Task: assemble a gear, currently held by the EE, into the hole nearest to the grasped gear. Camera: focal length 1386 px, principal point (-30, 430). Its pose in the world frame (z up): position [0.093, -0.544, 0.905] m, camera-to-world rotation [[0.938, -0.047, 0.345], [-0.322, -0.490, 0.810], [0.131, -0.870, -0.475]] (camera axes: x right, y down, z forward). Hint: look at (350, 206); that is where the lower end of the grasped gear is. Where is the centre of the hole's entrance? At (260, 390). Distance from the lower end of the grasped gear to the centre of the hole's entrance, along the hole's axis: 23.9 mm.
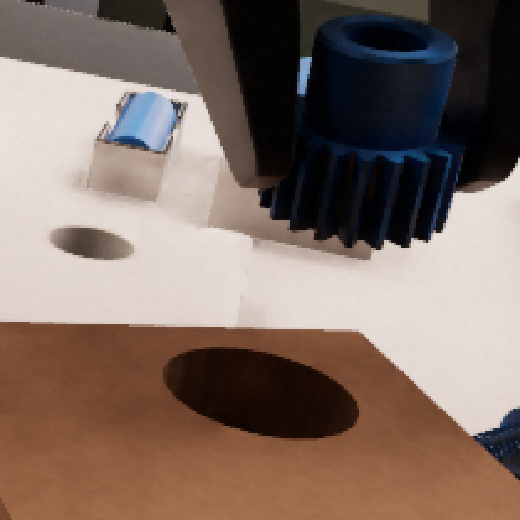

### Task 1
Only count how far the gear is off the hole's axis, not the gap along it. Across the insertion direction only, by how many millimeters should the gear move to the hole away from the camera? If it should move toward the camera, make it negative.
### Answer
-4.7 mm
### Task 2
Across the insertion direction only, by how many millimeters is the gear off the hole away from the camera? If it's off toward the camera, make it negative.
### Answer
+4.7 mm
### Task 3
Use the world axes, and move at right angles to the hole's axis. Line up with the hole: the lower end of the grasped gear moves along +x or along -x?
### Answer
-x
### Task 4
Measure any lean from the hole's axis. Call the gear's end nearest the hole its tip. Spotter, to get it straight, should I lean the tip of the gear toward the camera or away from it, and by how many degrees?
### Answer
Toward the camera, 8°
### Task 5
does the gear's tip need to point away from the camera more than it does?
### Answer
no
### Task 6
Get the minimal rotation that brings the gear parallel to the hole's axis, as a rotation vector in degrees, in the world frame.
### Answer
[-4, 7, 0]
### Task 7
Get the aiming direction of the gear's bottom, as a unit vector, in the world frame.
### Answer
[0.12, 0.07, -0.99]
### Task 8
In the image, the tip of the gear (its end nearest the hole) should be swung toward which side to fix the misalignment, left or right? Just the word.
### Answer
left
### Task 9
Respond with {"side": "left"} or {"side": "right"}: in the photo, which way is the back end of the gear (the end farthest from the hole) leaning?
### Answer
{"side": "left"}
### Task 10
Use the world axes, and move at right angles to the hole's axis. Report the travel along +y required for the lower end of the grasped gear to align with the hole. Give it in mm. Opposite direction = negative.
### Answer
-0.9
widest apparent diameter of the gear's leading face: 191 px
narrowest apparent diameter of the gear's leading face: 77 px
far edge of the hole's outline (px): (271, 353)
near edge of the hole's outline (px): (247, 432)
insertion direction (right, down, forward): [-0.13, 0.87, 0.47]
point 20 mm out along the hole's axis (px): (299, 240)
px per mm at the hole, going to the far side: 3.3
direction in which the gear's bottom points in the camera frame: [-0.04, 0.82, 0.57]
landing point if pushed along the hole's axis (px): (301, 385)
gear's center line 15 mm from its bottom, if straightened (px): (385, 81)
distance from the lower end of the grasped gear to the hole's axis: 6.6 mm
